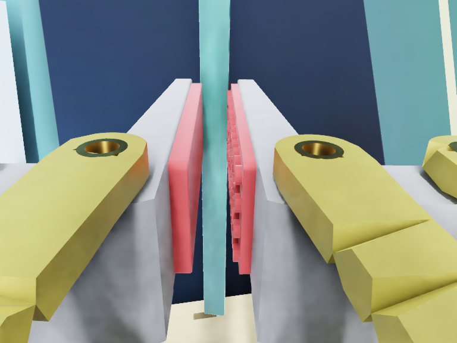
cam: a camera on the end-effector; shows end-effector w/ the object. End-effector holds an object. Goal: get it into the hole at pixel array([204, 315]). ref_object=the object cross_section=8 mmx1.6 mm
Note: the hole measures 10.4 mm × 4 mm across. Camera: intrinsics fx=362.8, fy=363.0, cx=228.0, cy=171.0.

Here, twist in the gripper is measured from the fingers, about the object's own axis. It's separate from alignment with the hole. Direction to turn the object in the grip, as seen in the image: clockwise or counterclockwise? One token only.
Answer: counterclockwise

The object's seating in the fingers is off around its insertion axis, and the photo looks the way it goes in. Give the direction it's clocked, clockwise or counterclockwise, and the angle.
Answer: clockwise, 11°

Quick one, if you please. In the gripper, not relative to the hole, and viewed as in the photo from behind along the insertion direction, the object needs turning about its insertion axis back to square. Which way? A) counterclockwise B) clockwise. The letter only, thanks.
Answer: A

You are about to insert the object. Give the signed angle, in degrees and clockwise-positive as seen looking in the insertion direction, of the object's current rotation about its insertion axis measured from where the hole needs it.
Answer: +12°

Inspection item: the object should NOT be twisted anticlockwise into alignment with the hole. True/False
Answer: False

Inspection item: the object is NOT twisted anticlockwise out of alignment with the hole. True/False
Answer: True

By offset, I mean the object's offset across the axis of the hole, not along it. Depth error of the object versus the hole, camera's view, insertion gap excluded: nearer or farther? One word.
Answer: nearer

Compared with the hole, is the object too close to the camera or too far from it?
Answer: Too close

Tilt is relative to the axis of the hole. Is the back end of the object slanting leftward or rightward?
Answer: It slants rightward.

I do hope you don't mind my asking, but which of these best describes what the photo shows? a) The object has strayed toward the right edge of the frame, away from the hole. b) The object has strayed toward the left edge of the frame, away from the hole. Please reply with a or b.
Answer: a

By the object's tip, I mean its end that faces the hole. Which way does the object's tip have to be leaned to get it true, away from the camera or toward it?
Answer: Toward

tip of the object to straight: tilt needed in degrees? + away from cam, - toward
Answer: -8°
